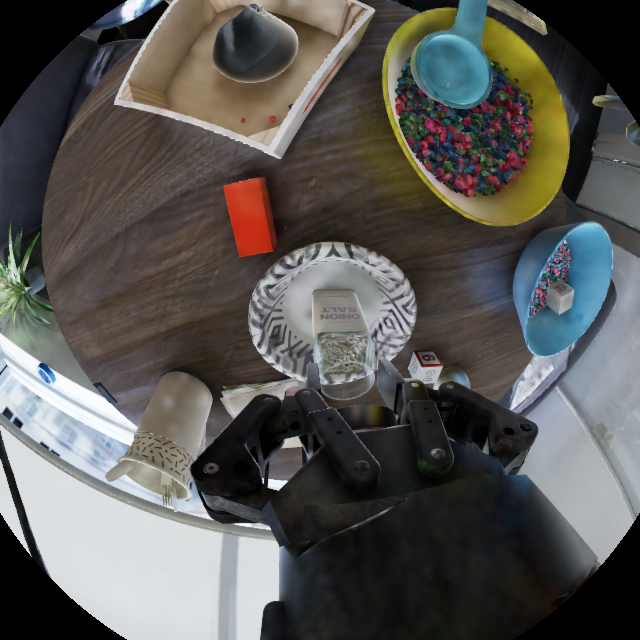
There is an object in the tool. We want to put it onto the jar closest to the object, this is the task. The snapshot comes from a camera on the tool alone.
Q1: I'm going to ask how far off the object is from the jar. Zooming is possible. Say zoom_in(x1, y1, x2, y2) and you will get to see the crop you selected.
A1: zoom_in(290, 320, 430, 460)
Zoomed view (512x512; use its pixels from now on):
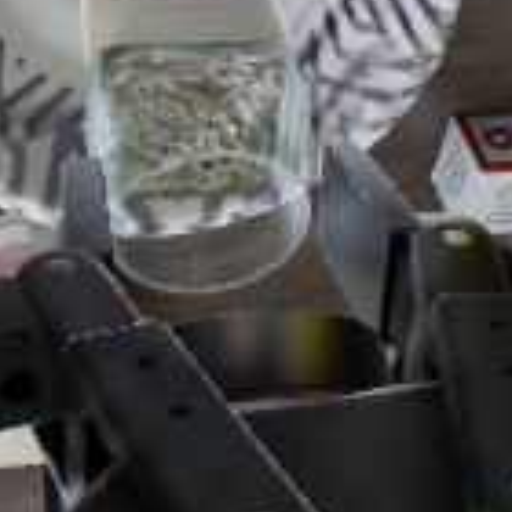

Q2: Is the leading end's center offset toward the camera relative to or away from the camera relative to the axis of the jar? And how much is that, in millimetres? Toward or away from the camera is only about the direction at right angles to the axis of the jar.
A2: Toward, 4 mm

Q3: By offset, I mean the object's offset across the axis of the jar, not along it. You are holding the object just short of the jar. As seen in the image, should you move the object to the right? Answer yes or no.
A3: No

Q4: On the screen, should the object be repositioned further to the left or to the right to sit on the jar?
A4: It should be repositioned further to the left.

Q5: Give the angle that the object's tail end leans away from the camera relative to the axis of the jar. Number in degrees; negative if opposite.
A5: +9

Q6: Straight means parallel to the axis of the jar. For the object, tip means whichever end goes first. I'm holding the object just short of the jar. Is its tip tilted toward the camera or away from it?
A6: Toward the camera.

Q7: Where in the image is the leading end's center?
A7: (244, 377)

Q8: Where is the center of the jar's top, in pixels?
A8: (207, 227)

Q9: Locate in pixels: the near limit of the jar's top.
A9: (193, 151)

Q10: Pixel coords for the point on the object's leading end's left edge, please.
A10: (103, 394)

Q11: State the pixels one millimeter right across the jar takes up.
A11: 5.5

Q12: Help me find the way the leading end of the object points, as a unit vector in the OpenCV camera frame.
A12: [-0.04, -0.67, 0.74]

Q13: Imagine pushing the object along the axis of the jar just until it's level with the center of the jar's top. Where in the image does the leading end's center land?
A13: (214, 210)
